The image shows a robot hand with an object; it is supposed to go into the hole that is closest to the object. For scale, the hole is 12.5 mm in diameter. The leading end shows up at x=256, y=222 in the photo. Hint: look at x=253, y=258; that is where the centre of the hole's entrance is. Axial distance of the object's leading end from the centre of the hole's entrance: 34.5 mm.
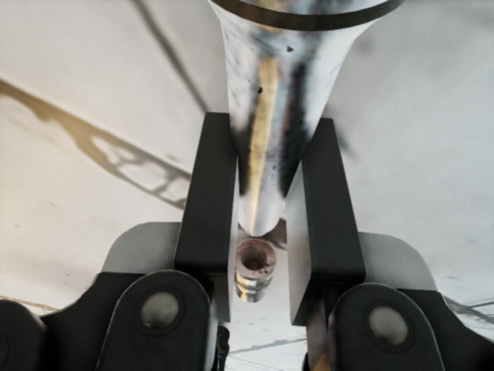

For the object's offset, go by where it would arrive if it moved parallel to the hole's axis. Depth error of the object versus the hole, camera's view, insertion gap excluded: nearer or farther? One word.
nearer
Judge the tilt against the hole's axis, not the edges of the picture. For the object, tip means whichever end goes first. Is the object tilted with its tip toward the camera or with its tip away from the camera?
It's tilted 17° with its tip away from the camera.
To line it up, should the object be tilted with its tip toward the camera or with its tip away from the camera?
Tilt it 17° with its tip toward the camera.
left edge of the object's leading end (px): x=242, y=221
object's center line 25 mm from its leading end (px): x=259, y=202
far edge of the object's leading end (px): x=257, y=209
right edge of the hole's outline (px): x=267, y=259
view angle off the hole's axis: 25°
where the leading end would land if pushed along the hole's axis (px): x=253, y=260
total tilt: 17°
